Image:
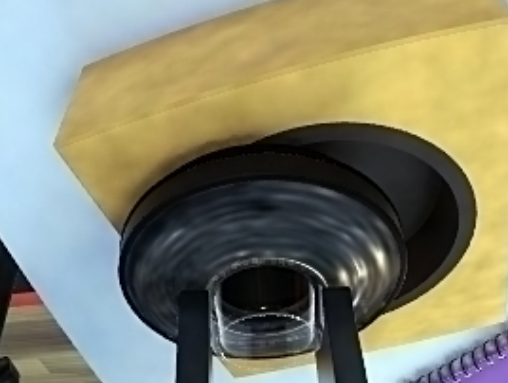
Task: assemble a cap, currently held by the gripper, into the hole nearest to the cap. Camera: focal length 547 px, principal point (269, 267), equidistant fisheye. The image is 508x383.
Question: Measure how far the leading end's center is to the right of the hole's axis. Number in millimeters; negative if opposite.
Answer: -19.3
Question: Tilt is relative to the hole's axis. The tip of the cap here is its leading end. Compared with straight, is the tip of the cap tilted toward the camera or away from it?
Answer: The tip is tilted 2° away from the camera.
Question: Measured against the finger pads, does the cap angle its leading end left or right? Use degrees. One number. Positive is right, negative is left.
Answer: 0
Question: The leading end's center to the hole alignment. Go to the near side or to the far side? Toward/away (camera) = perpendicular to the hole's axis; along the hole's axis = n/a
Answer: Far side
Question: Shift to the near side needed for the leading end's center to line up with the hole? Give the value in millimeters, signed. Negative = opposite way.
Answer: -6.8
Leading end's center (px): (261, 242)
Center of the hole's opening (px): (329, 245)
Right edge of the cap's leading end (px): (383, 228)
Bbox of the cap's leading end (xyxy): [138, 143, 382, 313]
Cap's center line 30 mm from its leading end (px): (266, 331)
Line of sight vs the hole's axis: 50°
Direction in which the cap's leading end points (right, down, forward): [-0.05, -0.76, 0.64]
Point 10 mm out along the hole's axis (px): (333, 272)
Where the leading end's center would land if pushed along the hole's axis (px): (261, 237)
